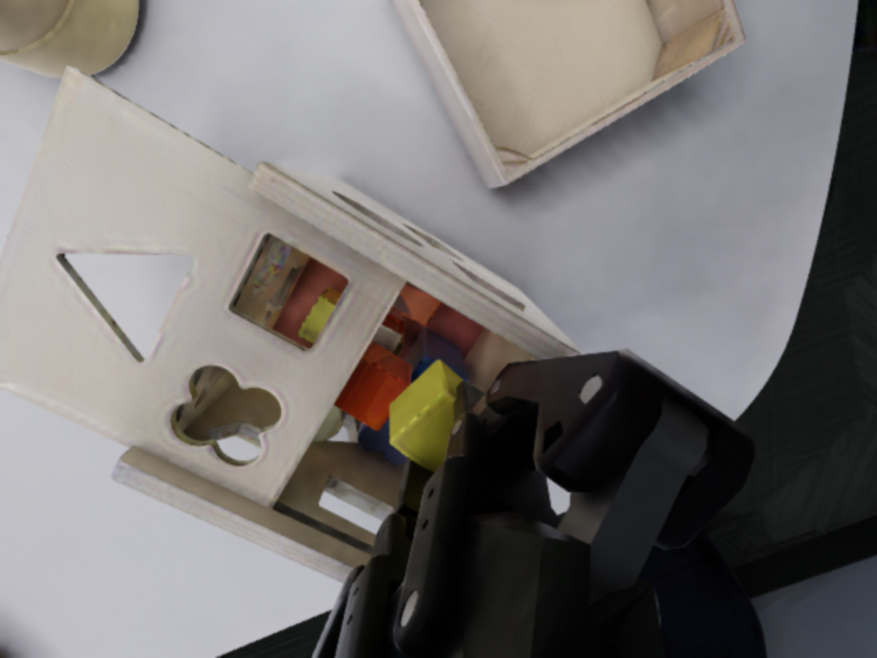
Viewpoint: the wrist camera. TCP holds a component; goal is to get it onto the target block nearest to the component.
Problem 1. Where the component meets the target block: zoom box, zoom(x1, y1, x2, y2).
zoom(320, 240, 590, 510)
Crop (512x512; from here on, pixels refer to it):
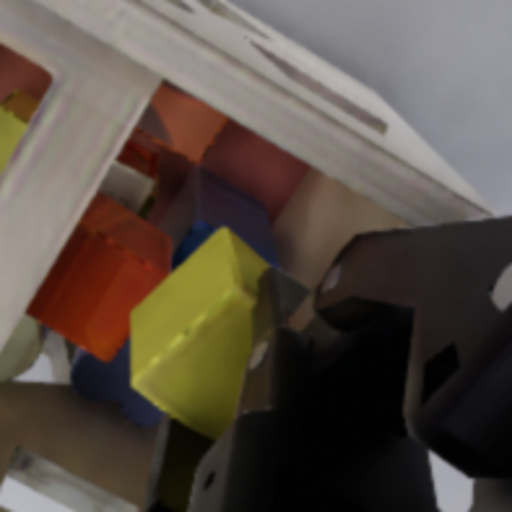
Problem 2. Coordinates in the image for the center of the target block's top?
[213, 285]
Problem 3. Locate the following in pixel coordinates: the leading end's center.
[222, 309]
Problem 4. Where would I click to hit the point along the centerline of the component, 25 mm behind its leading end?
[235, 371]
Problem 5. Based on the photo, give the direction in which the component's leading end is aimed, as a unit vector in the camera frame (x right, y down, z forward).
[-0.11, -0.34, 0.93]
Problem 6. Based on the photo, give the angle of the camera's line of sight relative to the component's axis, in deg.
29.9°
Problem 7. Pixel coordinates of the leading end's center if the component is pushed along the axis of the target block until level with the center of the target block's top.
[217, 231]
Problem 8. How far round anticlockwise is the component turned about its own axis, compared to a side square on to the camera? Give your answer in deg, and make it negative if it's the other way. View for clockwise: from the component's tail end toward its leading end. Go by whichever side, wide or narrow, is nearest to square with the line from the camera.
33.5
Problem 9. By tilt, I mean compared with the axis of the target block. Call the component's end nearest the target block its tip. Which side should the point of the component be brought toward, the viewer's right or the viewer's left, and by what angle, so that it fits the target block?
The viewer's right, 4.3°
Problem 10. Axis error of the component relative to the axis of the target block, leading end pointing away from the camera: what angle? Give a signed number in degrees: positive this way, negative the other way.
-3.9
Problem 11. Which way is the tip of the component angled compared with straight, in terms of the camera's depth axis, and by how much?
Toward the camera, 3.9°
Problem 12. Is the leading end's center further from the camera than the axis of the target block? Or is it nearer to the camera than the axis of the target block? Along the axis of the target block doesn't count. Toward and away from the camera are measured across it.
nearer
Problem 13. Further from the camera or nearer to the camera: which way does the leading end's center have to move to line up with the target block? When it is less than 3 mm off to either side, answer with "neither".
further
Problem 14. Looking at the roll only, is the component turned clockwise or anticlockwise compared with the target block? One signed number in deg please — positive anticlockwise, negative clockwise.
-13.0
